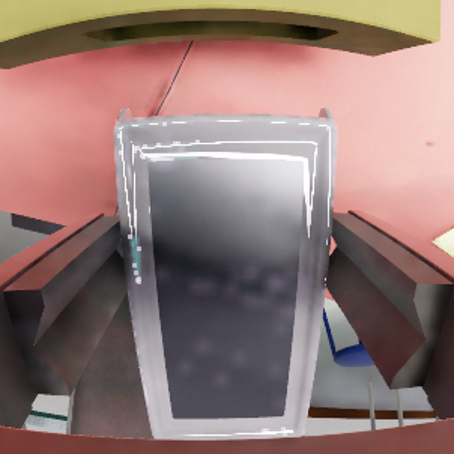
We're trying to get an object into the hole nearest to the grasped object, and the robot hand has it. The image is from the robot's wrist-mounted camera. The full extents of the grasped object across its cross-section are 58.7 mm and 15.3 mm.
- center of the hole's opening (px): [209, 28]
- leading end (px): [225, 102]
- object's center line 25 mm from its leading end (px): [226, 191]
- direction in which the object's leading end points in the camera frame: [0.00, -0.89, -0.45]
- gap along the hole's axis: 19.5 mm
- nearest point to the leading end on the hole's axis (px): [207, 102]
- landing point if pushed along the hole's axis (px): [227, 34]
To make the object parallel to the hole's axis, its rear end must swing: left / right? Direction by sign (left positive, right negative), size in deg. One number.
1
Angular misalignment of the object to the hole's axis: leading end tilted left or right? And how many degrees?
left, 1 degree
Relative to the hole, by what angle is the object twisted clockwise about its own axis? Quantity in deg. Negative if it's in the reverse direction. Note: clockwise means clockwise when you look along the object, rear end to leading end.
1
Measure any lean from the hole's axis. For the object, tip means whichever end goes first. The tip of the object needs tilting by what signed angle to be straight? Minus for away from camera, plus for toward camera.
+6°
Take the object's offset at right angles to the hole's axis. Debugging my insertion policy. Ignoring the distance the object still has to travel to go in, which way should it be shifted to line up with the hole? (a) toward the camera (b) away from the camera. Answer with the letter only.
a
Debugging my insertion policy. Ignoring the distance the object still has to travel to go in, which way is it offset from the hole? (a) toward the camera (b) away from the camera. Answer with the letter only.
b
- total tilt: 6 degrees
